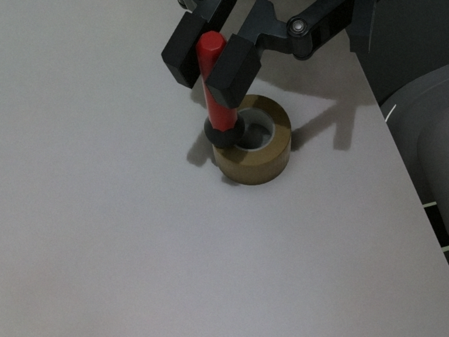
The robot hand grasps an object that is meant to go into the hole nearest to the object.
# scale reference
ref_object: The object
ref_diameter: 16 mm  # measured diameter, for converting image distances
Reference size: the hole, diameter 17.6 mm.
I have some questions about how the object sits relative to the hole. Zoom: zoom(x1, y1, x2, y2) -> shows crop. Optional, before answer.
zoom(130, 20, 300, 190)
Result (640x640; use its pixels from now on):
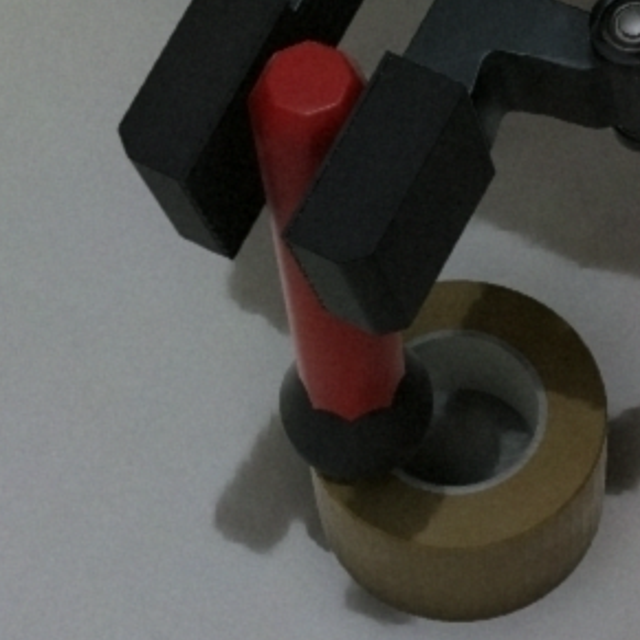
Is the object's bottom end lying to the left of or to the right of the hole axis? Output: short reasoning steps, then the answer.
Bottom at (357, 411), hole at (454, 410)
Gap along the axis ≈ 1.6 mm
Pushed straight in, it lands at (358, 418)
Its miss has a component of 96.5 px to the left
Scale that way ≈ 9.53 px/mm
Offset = 96.5 / 9.53 = 10.1 mm
Final answer: Left
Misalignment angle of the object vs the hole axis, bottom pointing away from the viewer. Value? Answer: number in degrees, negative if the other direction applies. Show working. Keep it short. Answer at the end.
If it were straight, the object would be seen about 27° from end-on
It's seen about 28° from end-on
Its upper end leans 28 - 27 = 1° away from the viewer, so its bottom points toward the viewer
Final answer: -1
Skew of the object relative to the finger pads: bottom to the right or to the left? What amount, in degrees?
1° left
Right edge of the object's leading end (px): (433, 403)
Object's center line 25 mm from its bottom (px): (339, 290)
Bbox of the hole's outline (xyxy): [371, 336, 538, 486]
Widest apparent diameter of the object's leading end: 153 px
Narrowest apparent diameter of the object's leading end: 135 px
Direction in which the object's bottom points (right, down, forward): [0.07, 0.41, 0.91]
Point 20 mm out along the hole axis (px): (448, 318)
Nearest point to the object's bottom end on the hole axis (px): (454, 403)
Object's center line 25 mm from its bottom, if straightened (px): (340, 293)
